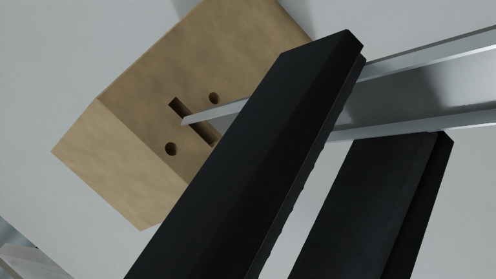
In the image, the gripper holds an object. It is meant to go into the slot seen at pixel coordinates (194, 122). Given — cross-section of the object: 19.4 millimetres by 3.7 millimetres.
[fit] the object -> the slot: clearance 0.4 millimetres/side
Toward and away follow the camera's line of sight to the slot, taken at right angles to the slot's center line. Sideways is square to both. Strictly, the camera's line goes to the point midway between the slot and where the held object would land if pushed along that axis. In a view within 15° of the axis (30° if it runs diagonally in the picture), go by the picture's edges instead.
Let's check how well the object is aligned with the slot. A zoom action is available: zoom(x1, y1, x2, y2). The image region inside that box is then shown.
zoom(120, 70, 290, 240)
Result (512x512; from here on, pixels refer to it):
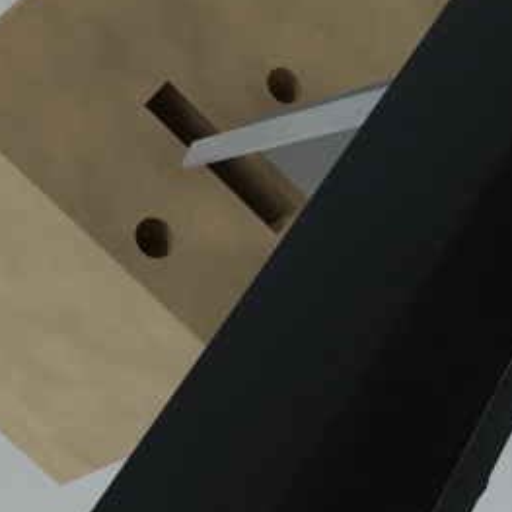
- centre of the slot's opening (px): (222, 158)
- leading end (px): (263, 196)
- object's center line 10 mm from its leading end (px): (309, 187)
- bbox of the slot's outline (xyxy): [144, 80, 297, 234]
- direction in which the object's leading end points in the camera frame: [-0.54, 0.08, 0.84]
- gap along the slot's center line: 5.3 mm
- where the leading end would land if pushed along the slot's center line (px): (239, 211)
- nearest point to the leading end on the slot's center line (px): (245, 141)
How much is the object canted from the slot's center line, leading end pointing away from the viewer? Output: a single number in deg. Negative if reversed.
+10
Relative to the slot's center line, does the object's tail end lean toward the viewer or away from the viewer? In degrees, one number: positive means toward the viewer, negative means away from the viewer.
+10
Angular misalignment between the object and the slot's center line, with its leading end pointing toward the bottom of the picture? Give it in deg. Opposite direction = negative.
-10
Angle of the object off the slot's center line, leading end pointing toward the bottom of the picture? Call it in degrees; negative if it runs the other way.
-10
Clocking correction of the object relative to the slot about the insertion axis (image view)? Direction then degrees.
CW 17 deg
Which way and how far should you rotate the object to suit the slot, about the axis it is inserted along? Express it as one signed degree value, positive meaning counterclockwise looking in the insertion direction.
-17°
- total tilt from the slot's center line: 14°
